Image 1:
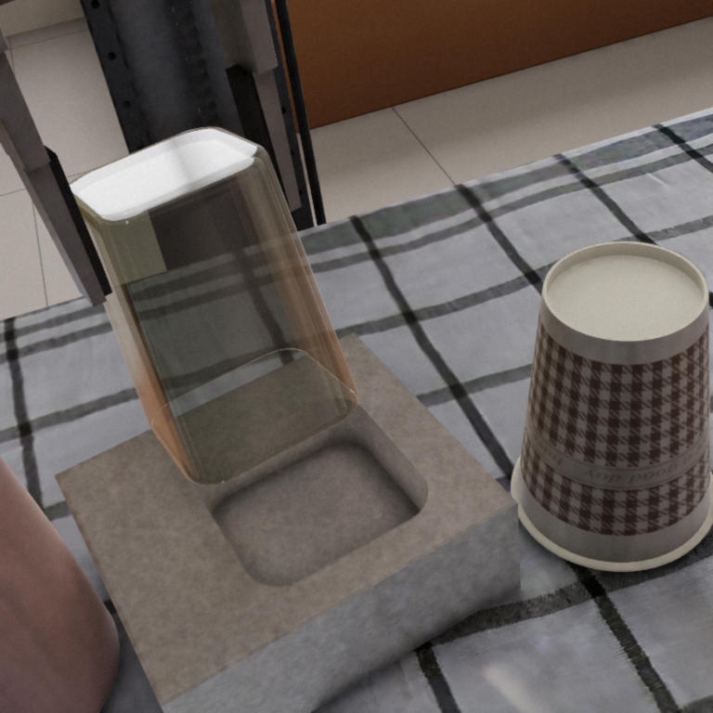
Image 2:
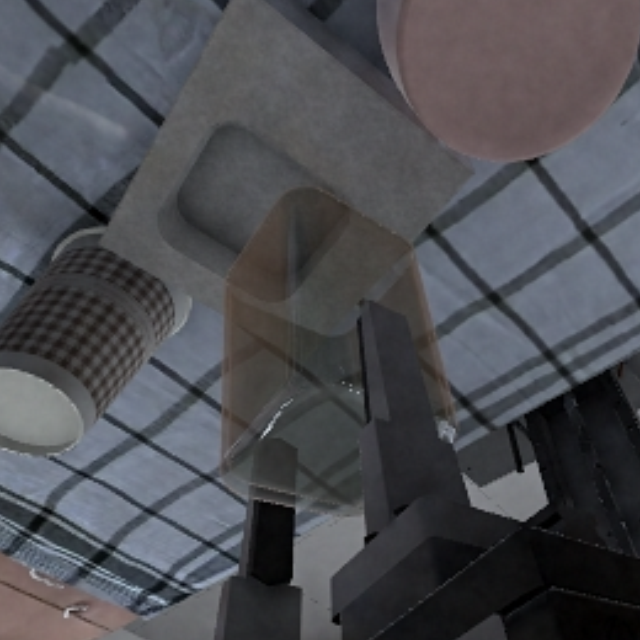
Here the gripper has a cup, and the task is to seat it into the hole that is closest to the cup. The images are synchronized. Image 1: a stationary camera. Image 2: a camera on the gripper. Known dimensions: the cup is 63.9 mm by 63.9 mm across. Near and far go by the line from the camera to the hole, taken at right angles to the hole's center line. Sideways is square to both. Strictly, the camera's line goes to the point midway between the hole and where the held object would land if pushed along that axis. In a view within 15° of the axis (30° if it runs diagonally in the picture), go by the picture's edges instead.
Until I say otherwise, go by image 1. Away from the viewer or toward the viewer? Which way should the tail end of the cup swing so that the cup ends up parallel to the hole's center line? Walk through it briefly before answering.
If it were straight, the cup would be seen about 47° from end-on
It's seen about 58° from end-on
Its tail end leans 58 - 47 = 11° away from the viewer, so its leading end points toward the viewer
=> toward
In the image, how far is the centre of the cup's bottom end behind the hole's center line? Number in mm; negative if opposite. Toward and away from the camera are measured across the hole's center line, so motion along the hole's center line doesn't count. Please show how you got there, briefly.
Image 1: leading end at (251,410), hole at (308,483)
Image 2: leading end at (321,270), hole at (253,220)
Let g be the gap along the axis, d the offset away from image 1's camera, and s the offset to the right in image 1
s ≈ -12.1 mm
In image 1 it looks 29.4 mm out along the axis: 0.67 g + 0.75 d + 0.02 s = 29.4
In image 2 it looks 33.5 mm across the axis (right is positive): 0.93 d - 0.36 s = 33.5
Solving: g = 9.2 mm, d = 31.3 mm
=> +31.3
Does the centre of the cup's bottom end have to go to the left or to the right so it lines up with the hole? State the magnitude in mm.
right, 12.1 mm
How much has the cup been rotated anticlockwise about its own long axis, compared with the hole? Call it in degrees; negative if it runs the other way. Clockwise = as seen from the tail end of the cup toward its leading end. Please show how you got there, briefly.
Across its leading end, its midline runs from (168,453) to (329,370)
Matched to the hole, that would run from (168,453) to (330,370)
So it's rolled about 1° anticlockwise
=> +1
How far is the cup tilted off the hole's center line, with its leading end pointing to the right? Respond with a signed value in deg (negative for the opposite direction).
+4
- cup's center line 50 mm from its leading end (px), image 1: (204,287)
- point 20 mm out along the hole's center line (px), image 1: (298,442)
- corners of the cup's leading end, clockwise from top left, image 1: (141,415), (292,339), (373,405), (200,498)
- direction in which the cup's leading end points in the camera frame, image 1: [0.25, 0.83, 0.51]
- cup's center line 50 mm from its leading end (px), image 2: (331,355)
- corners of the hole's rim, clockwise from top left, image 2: (220,106), (363,208), (278,312), (146,232)
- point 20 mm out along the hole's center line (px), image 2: (240,242)
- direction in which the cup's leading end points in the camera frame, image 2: [-0.17, -0.62, 0.76]
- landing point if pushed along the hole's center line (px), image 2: (324,259)
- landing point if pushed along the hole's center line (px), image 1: (257,429)
